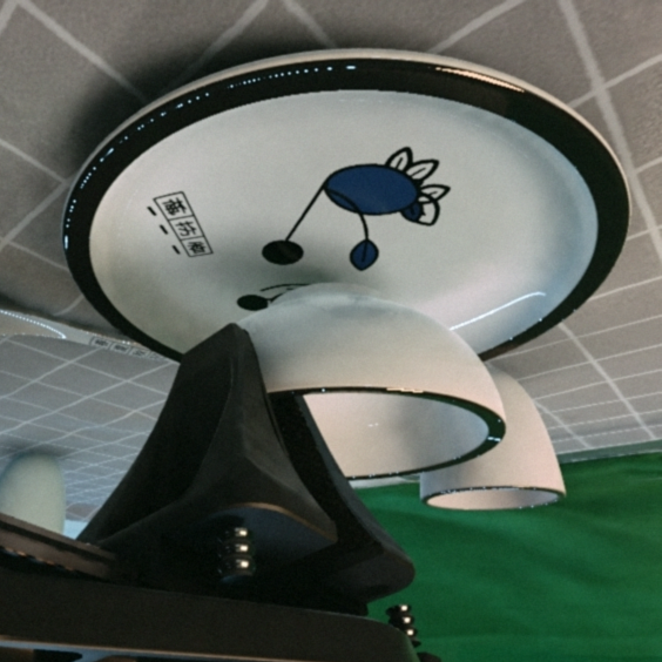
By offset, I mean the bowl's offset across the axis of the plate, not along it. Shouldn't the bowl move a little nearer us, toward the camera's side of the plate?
Yes

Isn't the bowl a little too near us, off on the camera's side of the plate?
No

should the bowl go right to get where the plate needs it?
yes

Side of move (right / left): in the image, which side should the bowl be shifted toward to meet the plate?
Right
